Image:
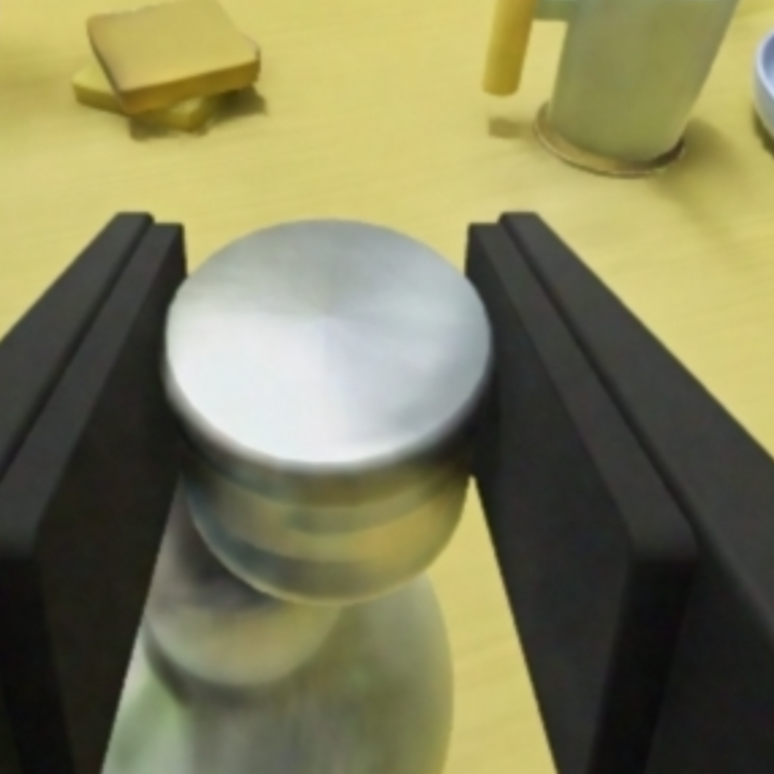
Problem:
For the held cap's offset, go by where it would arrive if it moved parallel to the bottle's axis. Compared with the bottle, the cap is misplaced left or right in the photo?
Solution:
Right
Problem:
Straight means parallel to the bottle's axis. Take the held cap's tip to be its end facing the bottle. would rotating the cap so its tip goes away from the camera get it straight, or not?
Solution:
yes
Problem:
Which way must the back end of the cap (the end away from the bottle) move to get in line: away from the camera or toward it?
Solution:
Toward it
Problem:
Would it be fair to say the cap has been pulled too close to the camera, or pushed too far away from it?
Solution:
pulled
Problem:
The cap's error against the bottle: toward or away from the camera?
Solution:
Toward
